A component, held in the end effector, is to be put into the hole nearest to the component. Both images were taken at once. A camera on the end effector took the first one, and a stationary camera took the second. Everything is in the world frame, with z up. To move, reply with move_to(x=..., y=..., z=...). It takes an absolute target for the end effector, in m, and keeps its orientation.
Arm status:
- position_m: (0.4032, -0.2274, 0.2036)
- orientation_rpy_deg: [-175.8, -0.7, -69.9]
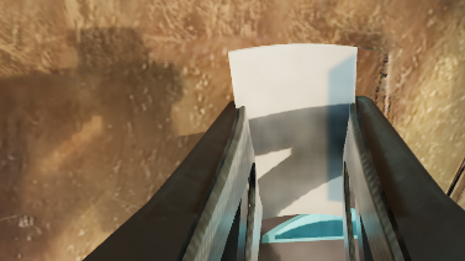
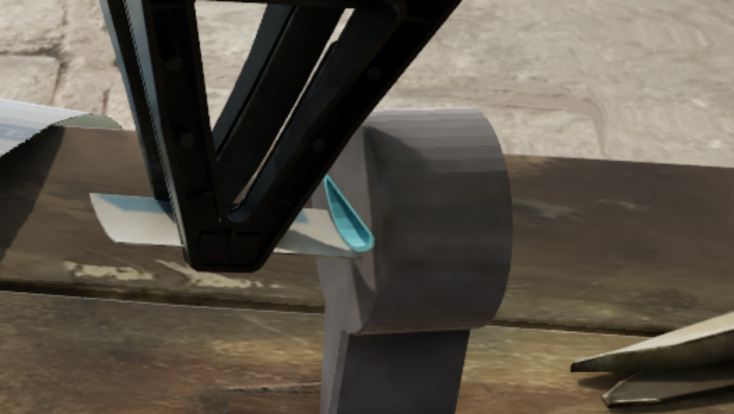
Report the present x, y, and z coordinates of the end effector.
(0.4032, -0.2274, 0.2036)
